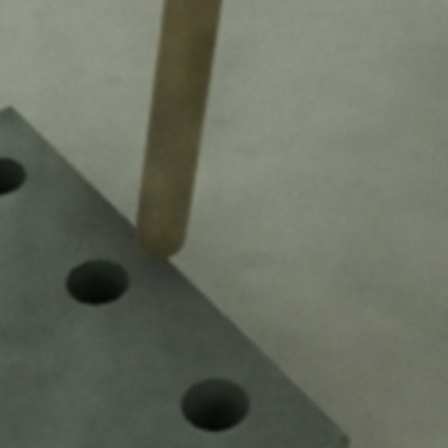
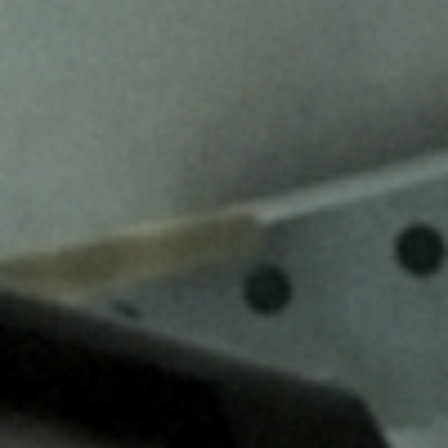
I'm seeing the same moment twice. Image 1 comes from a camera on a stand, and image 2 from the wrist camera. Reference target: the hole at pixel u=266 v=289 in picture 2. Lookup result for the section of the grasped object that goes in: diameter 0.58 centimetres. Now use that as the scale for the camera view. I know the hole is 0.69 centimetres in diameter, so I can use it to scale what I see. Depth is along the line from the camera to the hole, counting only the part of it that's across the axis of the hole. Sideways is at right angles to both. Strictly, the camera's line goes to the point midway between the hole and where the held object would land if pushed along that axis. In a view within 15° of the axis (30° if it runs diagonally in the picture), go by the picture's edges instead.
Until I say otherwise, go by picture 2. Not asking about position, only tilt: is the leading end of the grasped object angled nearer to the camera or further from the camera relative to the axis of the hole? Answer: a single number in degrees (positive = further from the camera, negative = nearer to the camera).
5

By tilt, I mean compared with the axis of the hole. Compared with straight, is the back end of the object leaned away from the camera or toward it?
Toward the camera

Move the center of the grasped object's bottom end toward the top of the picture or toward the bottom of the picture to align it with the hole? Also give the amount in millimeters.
8.2 mm down

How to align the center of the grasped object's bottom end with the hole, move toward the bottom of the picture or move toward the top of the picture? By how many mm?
8.2 mm down

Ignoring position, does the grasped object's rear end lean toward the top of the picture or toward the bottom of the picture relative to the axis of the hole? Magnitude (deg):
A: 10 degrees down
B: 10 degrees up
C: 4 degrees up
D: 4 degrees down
C

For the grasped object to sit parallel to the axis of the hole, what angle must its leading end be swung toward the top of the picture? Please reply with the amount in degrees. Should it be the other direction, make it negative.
4
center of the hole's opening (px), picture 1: [97, 282]
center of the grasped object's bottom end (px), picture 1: [159, 245]
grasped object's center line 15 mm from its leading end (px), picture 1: [173, 141]
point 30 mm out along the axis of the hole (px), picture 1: [88, 57]
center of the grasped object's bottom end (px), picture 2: [245, 229]
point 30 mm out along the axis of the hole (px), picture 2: [175, 337]
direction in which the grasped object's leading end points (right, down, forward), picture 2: [0.41, 0.10, 0.91]
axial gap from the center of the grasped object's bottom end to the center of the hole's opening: 0.6 mm
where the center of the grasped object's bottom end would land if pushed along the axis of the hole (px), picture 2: [247, 228]
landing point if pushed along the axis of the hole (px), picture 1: [159, 250]

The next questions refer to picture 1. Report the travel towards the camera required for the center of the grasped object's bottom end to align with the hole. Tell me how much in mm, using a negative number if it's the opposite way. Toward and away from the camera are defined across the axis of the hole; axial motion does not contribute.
4.7

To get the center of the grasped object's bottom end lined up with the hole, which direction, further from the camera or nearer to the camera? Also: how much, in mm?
4.7 mm nearer
